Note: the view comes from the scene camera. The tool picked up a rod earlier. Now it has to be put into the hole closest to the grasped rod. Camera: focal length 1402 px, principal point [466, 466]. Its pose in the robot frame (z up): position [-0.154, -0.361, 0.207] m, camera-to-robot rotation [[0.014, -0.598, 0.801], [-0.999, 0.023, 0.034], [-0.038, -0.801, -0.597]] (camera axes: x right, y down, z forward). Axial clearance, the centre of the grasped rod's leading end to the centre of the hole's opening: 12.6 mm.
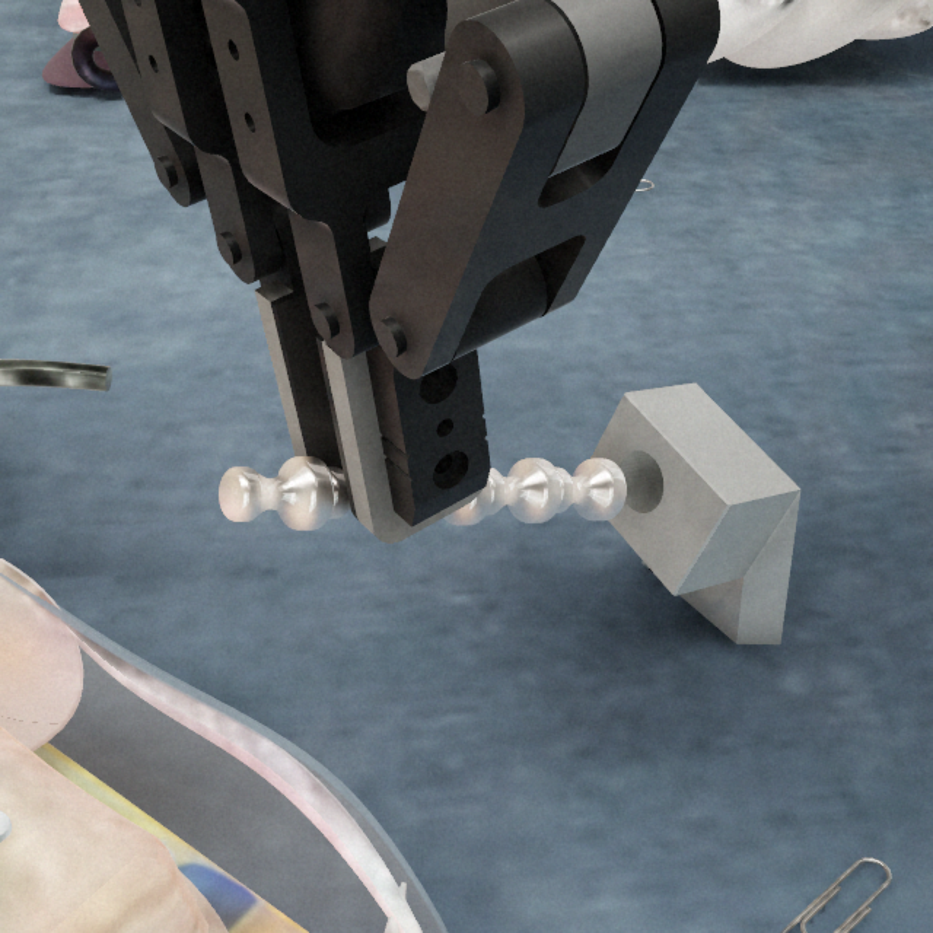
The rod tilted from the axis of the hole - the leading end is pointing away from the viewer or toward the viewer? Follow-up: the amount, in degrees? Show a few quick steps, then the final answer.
If it were straight, the rod would be seen about 46° from end-on
It's seen about 45° from end-on
Its back end leans 46 - 45 = 1° toward the viewer, so its leading end points away from the viewer
Final answer: Away, 1°
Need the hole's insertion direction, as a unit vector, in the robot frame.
[0.58, -0.76, -0.29]
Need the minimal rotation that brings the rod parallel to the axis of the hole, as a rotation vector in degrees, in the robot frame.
[-5, -5, 3]
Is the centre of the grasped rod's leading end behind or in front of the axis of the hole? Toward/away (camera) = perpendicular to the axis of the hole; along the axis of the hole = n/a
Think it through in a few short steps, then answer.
Leading end at [606, 489], hole at [640, 481]
Gap along the axis ≈ 12.6 mm
Pushed straight in, it lands at [653, 480]
Its miss has a component of 13.3 px toward the viewer
Scale that way ≈ 3.71 px/mm
Offset = 13.3 / 3.71 = 3.6 mm
Final answer: In front
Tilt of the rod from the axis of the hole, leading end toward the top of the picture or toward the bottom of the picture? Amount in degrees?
Down, 7°
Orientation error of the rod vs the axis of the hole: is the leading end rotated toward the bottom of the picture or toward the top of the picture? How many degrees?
Down, 7°
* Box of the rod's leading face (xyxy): [585, 458, 629, 520]
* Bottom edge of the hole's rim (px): [646, 512]
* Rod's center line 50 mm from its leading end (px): [389, 492]
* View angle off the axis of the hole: 45°
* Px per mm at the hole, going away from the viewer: 3.7
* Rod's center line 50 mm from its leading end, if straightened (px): [389, 532]
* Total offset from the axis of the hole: 3.6 mm
